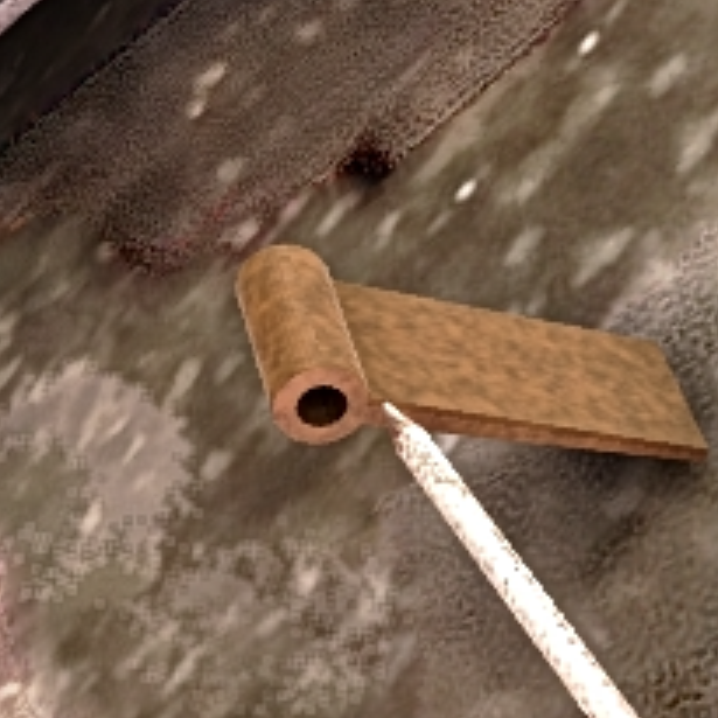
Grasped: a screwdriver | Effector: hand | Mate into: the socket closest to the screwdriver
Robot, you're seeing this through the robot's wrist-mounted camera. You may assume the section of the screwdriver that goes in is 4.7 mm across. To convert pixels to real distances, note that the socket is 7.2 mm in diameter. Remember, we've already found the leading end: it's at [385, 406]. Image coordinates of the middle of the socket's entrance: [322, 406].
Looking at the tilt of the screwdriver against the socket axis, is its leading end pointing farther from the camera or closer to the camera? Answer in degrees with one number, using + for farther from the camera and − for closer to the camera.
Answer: 3
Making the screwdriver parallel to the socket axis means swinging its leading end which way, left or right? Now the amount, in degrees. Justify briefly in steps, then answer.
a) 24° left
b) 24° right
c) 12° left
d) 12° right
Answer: Leading end at [385, 406]
50 mm back along its center line: [549, 633]
If it were straight, that would be at [479, 677]
The difference has a component of 80.0 px right
At about 7.99 px/mm, that's 80.0 / 7.99 = 10.0 mm
Its back end leans asin(10.0 / 50) = 12° that way, so its leading end points left
So: d
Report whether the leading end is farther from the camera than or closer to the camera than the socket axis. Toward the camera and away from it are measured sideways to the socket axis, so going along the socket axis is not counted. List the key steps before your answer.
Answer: Leading end at [385, 406], socket at [322, 406]
Gap along the axis ≈ 1.4 mm
Pushed straight in, it lands at [383, 400]
Its miss has a component of 11.7 px farther from the camera
Scale that way ≈ 5.51 px/mm
Offset = 11.7 / 5.51 = 2.1 mm
So: Farther
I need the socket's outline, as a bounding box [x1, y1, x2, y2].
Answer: [295, 385, 348, 427]
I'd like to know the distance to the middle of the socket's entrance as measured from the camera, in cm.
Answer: 24.1 cm
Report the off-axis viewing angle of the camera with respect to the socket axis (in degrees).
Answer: 43°
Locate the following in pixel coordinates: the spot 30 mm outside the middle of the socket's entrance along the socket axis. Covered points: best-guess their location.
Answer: [371, 562]
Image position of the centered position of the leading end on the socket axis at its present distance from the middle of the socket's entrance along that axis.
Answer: [324, 413]
